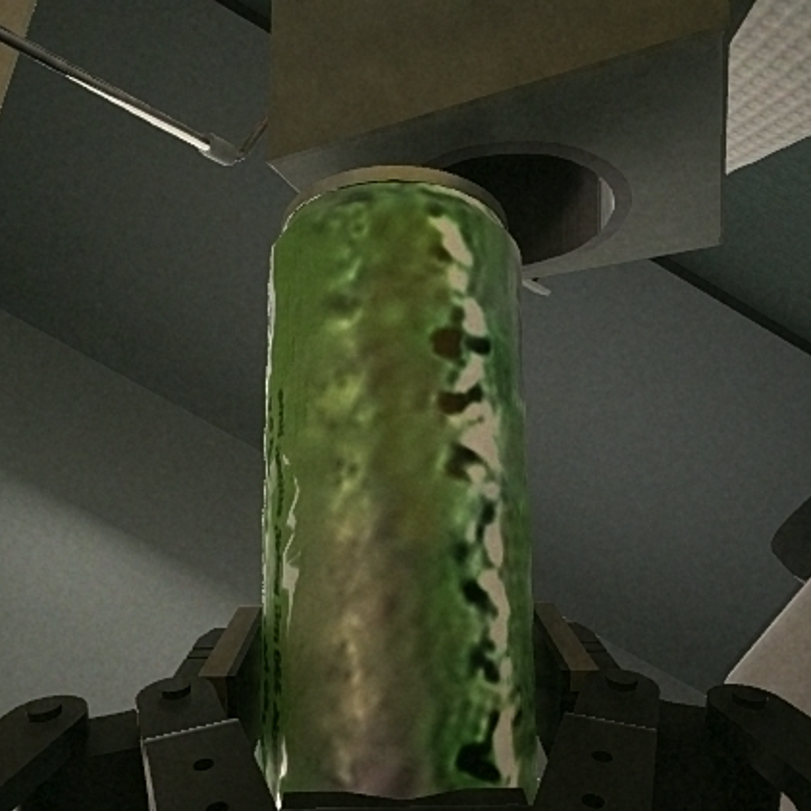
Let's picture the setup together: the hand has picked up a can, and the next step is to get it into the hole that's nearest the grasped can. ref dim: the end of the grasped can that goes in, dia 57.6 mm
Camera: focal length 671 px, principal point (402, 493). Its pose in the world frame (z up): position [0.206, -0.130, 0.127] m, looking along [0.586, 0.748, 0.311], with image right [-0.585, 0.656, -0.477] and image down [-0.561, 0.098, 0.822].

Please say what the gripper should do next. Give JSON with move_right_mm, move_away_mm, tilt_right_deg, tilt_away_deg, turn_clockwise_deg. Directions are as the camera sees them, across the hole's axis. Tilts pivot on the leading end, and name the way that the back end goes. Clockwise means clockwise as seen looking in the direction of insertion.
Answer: {"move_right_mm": 26.9, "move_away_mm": 27.6, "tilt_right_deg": -1, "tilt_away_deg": 1, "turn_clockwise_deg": 0}

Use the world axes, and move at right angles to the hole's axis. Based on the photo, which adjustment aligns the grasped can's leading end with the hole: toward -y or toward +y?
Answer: +y

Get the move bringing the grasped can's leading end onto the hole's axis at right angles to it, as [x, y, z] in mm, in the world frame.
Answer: [-3.9, 38.2, -3.2]

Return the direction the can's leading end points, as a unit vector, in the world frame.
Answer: [0.64, 0.01, -0.77]
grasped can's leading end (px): (395, 234)
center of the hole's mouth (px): (502, 219)
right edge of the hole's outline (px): (611, 216)
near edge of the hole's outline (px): (511, 152)
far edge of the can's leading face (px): (403, 284)
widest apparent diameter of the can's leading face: 225 px
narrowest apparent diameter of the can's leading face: 119 px
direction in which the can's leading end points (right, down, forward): [-0.01, -0.99, 0.14]
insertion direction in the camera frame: [0.01, -0.99, 0.12]
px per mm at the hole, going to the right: 3.7
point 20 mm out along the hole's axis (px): (502, 289)
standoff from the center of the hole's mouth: 18 mm
